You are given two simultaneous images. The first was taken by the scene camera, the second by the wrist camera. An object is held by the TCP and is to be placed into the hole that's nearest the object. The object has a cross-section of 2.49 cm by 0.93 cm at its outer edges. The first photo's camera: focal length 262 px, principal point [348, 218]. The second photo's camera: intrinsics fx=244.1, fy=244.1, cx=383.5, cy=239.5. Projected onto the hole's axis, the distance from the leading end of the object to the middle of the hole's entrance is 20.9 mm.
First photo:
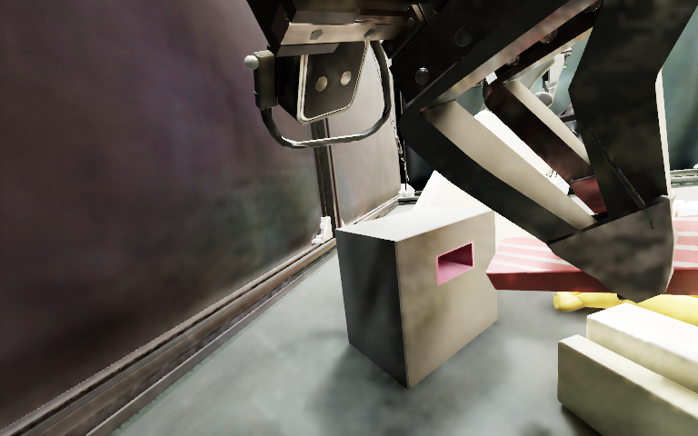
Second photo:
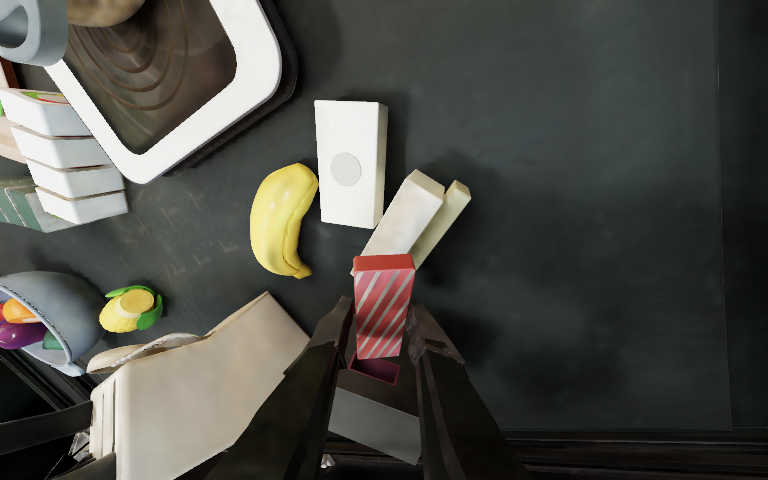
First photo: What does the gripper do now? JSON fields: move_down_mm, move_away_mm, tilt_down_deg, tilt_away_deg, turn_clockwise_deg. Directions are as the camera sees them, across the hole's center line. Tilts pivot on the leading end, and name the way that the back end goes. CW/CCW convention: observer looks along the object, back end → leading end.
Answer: {"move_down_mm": 3.8, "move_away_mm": 2.1, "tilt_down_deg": 14, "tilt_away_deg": 4, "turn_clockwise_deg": 23}

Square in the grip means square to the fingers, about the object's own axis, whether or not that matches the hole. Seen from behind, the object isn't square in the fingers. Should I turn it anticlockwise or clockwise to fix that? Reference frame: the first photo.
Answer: clockwise

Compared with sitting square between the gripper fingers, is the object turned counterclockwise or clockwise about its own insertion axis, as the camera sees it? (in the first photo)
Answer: Counterclockwise
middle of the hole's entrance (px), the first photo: [456, 262]
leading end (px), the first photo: [498, 262]
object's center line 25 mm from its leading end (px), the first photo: [567, 259]
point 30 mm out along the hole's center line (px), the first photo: [521, 276]
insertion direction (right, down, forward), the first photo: [-0.57, -0.07, 0.82]
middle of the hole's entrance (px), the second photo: [374, 367]
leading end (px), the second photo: [377, 350]
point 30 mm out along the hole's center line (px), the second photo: [381, 334]
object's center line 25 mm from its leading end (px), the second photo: [379, 328]
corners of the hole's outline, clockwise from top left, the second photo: [357, 351], [397, 365], [393, 384], [349, 368]
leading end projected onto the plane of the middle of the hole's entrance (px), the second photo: [373, 372]
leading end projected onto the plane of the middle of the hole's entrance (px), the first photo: [455, 254]
